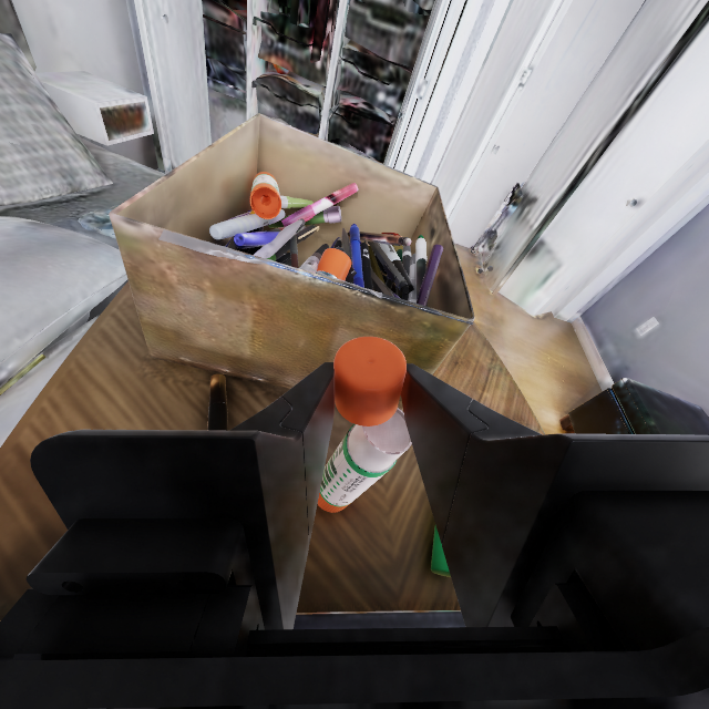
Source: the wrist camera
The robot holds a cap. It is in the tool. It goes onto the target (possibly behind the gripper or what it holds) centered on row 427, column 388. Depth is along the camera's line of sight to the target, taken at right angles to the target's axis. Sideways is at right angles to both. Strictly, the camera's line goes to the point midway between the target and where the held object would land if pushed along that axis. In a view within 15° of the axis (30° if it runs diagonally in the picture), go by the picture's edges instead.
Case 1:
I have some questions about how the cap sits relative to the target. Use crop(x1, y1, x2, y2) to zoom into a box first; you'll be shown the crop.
crop(270, 320, 440, 490)
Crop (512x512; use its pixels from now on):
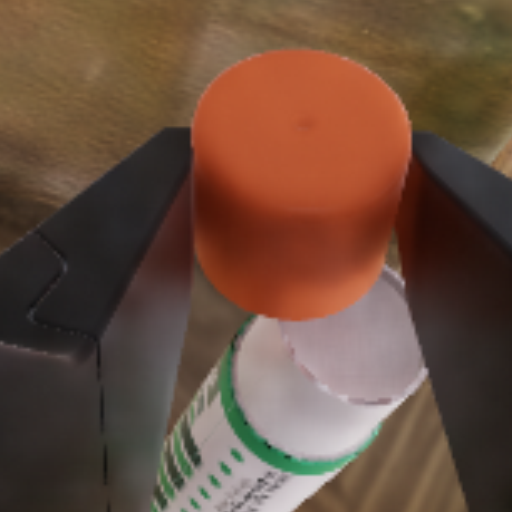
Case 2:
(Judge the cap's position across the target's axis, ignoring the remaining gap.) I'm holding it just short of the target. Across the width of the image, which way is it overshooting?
To the left.
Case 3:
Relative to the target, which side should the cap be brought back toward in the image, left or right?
Right
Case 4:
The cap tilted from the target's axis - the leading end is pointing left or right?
right
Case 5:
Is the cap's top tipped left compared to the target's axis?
yes
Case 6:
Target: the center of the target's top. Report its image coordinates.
(356, 323)
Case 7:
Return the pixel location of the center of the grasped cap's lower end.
(290, 234)
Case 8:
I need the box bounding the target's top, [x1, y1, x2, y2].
[276, 250, 432, 406]
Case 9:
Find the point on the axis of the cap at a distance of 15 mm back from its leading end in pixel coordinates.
(297, 165)
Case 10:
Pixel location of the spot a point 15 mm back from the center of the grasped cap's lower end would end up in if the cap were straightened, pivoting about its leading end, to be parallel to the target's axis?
(330, 171)
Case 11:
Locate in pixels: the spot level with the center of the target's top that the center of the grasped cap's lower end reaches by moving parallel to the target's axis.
(273, 260)
